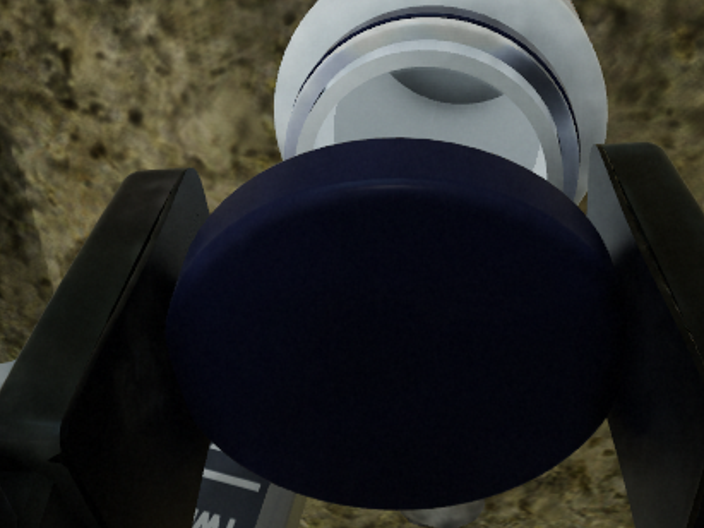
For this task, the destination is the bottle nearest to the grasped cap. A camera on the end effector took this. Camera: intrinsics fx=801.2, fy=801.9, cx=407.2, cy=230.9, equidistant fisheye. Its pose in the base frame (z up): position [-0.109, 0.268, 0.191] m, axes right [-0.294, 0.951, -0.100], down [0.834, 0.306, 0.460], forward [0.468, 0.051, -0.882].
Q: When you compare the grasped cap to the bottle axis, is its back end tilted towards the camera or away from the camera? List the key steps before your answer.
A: Leading end at (398, 329)
10 mm back along its center line: (397, 417)
If it were straight, that would be at (383, 402)
The difference has a component of 13.5 px away from the camera
At about 9.73 px/mm, that's 13.5 / 9.73 = 1.4 mm
Its back end leans asin(1.4 / 10) = 8° that way, so its leading end points towards the camera
Answer: away

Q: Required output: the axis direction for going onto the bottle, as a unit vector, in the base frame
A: [0.00, 0.00, -1.00]

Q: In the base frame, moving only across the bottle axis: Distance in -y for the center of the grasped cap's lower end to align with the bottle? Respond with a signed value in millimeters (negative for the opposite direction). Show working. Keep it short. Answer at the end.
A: Move right ≈ 0.0 mm, along [-0.13, 0.99, 0.00]
Move away from the camera ≈ 0.0 mm, along [0.99, 0.13, 0.00]
y: 0.0 × 0.99 + 0.0 × 0.13 = 0.0 mm
Answer: 0.0

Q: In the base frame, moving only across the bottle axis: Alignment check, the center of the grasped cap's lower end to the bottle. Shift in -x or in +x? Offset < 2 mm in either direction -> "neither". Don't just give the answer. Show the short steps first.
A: Move right ≈ 0.0 mm, along [-0.13, 0.99, 0.00]
Move away from the camera ≈ 0.0 mm, along [0.99, 0.13, 0.00]
x: 0.0 × -0.13 + 0.0 × 0.99 = 0.0 mm
Answer: neither

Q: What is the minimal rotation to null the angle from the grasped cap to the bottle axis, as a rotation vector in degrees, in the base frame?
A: [8, -7, 0]

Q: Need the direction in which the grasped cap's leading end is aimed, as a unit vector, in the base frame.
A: [-0.12, -0.15, -0.98]

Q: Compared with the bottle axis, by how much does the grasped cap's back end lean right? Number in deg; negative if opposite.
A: 7

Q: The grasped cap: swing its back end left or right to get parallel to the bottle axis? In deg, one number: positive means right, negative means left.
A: -7

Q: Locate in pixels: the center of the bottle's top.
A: (427, 181)

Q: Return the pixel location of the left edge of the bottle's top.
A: (293, 156)

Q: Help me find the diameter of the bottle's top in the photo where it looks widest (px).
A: 272 px

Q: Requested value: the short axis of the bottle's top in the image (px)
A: 247 px

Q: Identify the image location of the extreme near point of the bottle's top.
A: (452, 51)

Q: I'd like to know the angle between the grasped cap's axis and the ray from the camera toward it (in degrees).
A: 44 degrees

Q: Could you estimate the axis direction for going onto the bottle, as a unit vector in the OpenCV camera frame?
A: [0.10, -0.46, 0.88]

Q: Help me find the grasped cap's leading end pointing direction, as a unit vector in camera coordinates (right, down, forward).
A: [-0.01, -0.60, 0.80]

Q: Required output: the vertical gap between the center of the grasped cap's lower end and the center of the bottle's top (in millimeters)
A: 31.6 mm

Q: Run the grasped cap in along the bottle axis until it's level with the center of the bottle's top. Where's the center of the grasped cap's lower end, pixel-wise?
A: (427, 181)
